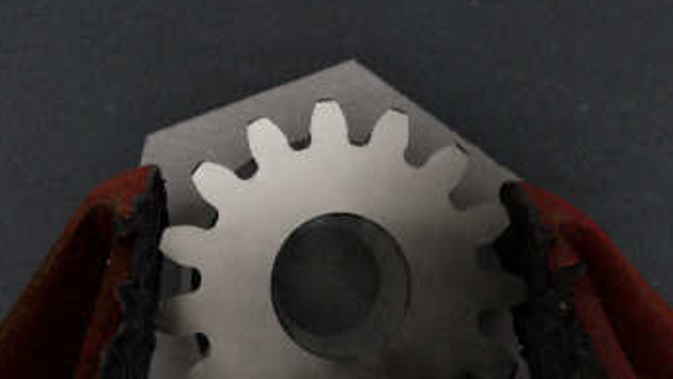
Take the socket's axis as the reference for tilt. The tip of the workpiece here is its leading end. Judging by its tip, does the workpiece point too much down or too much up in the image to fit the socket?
up

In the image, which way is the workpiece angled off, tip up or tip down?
Tip up
